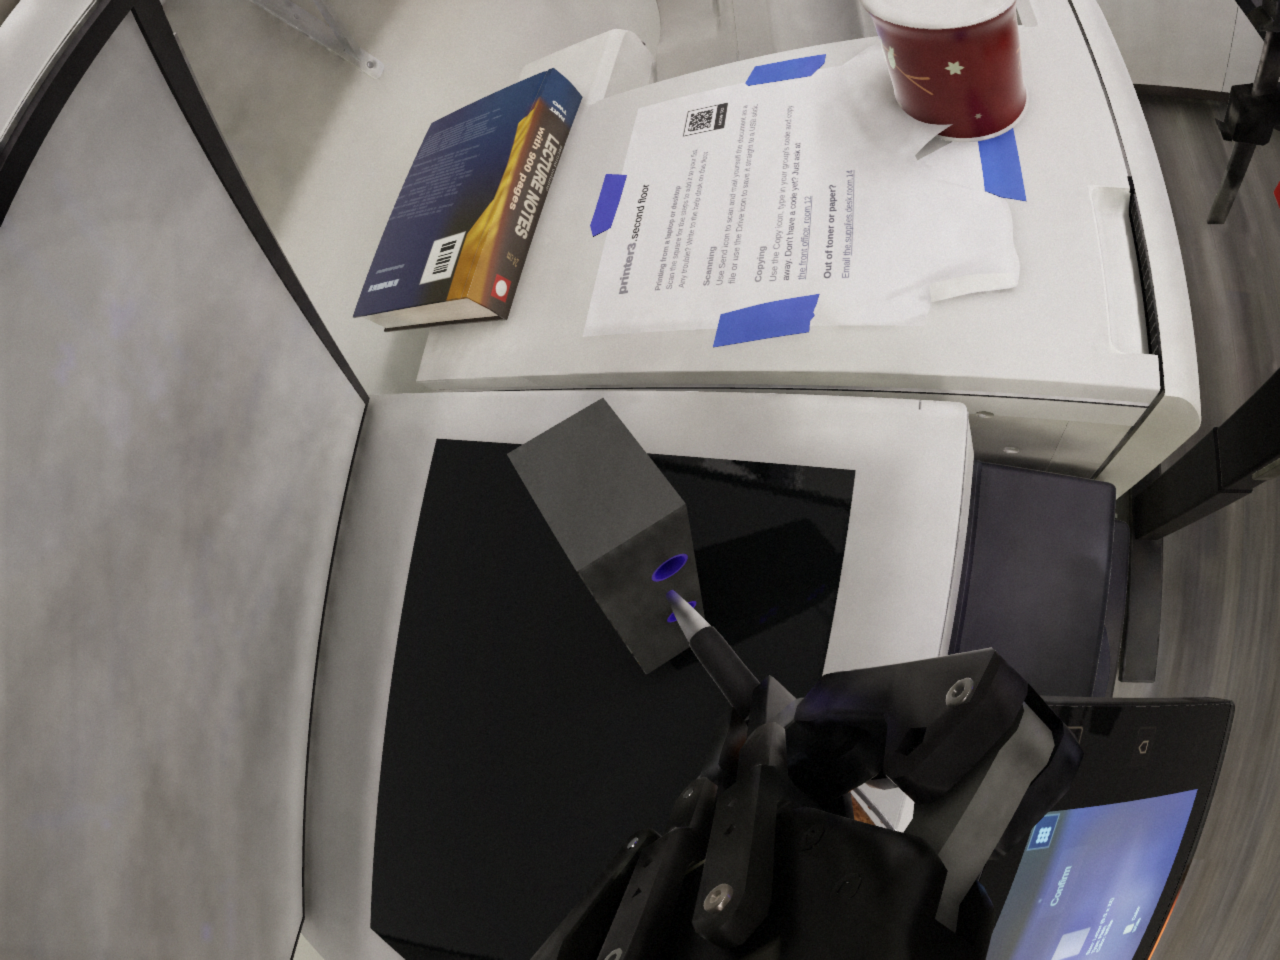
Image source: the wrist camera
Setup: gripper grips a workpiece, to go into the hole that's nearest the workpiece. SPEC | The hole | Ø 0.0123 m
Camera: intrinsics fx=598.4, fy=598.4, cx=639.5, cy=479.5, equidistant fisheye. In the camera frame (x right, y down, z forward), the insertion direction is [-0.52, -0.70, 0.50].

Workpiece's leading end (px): [669, 593]
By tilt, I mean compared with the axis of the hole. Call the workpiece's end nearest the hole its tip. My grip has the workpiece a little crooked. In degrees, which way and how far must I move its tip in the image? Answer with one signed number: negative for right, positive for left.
-2°
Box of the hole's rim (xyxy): [654, 556, 685, 579]
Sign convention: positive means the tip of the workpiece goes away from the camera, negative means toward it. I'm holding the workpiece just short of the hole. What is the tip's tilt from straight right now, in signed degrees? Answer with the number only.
6
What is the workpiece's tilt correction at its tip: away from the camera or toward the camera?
The tip needs 6° toward the camera.
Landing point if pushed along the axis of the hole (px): [659, 578]
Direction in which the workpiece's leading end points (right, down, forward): [-0.51, -0.63, 0.58]
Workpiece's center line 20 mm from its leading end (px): [702, 637]
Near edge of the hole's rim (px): [666, 562]
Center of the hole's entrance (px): [669, 567]
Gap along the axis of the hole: 6.6 mm
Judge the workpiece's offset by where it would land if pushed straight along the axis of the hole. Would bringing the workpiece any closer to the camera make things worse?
No
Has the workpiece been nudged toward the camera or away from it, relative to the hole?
Away from it
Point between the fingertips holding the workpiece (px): [767, 718]
